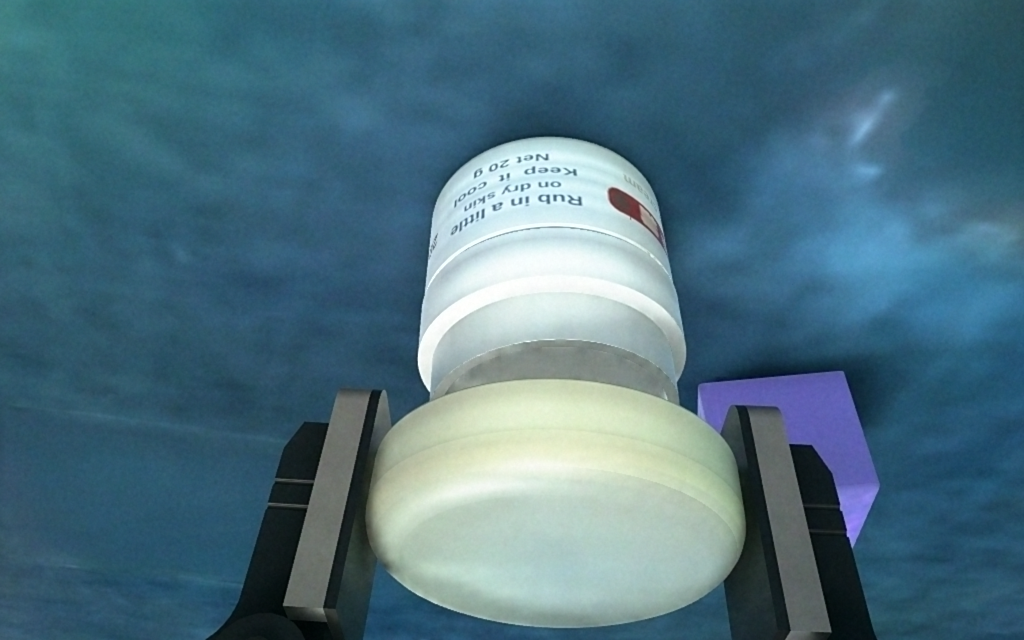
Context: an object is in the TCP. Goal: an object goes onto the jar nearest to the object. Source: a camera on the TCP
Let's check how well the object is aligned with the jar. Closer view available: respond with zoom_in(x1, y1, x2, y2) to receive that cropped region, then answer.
zoom_in(320, 50, 910, 640)
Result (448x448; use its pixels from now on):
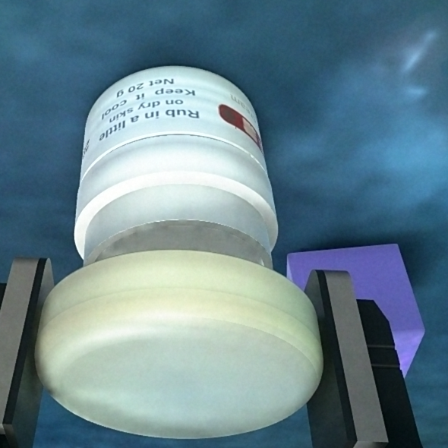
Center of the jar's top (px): (177, 278)
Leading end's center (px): (177, 327)
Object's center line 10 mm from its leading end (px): (176, 373)
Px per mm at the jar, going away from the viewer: 2.3
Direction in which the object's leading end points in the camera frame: [0.05, -0.76, 0.64]
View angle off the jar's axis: 57°
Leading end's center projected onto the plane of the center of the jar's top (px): (174, 254)
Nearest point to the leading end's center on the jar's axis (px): (180, 349)
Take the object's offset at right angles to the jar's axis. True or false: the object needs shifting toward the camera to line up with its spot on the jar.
False
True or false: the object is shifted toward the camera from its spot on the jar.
True
